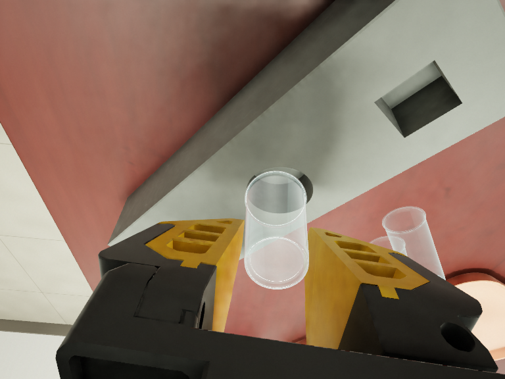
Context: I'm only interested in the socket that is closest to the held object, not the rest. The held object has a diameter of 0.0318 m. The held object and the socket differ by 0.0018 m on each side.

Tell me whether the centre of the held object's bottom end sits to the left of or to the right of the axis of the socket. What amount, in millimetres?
Left, 2.1 mm

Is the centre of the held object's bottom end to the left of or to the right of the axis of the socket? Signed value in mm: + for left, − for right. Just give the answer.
+2.1

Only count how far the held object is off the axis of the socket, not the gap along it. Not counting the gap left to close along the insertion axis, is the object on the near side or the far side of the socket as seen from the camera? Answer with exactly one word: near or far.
near

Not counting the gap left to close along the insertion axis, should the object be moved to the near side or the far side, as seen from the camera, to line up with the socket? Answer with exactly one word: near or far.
far

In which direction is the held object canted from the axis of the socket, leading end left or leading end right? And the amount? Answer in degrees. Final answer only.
0°

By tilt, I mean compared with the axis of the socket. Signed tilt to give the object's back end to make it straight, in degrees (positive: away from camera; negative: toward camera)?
+22°

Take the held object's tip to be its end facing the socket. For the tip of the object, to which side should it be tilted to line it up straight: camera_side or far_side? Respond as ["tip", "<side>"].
["tip", "camera_side"]

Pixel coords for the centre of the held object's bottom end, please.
(275, 199)

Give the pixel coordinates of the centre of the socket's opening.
(279, 191)

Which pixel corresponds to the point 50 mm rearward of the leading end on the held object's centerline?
(276, 255)

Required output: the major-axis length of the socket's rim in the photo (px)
67 px

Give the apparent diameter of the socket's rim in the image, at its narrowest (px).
46 px

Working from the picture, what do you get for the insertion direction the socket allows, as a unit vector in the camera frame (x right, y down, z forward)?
[0.05, -0.71, 0.70]

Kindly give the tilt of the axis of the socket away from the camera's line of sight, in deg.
46°

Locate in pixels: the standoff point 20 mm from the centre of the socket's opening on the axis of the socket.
(279, 221)

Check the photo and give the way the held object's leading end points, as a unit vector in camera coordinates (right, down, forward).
[0.06, -0.39, 0.92]

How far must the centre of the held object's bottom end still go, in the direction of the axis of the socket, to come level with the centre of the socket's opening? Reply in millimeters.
6.9 mm

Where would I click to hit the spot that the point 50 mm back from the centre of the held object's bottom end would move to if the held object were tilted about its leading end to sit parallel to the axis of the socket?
(275, 289)

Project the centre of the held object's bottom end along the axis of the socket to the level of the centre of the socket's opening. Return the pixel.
(275, 189)
